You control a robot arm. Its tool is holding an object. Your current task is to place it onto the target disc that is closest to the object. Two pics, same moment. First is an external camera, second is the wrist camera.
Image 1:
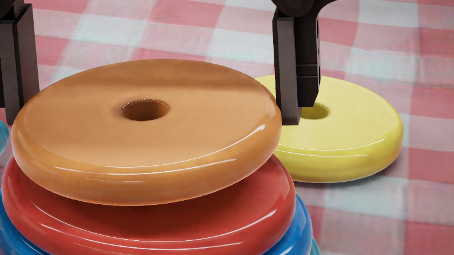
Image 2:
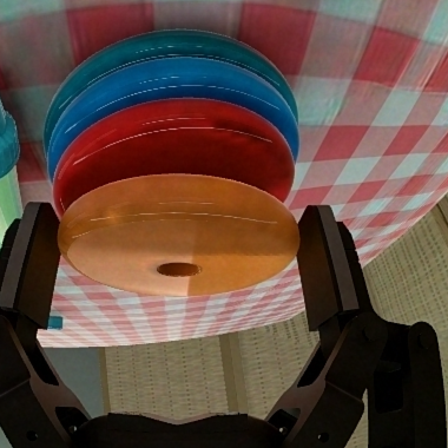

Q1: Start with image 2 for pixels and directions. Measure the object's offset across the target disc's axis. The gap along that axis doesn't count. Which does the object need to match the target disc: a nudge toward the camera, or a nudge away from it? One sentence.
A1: It needs a nudge toward the camera.
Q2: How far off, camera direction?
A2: 1 mm too far from the camera.
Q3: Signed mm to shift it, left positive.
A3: -1 mm
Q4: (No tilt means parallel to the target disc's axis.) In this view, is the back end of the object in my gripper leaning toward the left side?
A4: Yes
